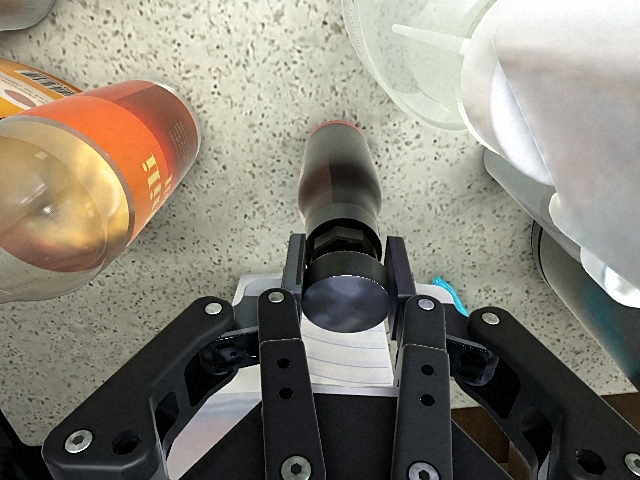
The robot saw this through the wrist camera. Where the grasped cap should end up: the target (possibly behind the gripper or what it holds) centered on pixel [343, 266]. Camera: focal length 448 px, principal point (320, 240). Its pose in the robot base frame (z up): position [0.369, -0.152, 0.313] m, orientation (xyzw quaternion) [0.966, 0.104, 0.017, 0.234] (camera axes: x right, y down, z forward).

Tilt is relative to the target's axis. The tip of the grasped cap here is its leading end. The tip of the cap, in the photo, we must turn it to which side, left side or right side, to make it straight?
left
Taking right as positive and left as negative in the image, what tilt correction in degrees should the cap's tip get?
-3°
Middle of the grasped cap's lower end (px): (345, 280)
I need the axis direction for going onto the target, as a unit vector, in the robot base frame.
[0.00, 0.00, -1.00]
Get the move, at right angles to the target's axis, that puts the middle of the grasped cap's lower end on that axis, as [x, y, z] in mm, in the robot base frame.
[-0.5, -0.1, 0.0]
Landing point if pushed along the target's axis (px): (344, 266)
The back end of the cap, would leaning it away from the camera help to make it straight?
No
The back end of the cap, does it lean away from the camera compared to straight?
Yes
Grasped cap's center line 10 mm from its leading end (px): (345, 301)
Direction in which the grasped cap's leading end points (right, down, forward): [0.04, -0.67, 0.74]
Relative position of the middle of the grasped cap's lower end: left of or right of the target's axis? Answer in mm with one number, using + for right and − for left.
1
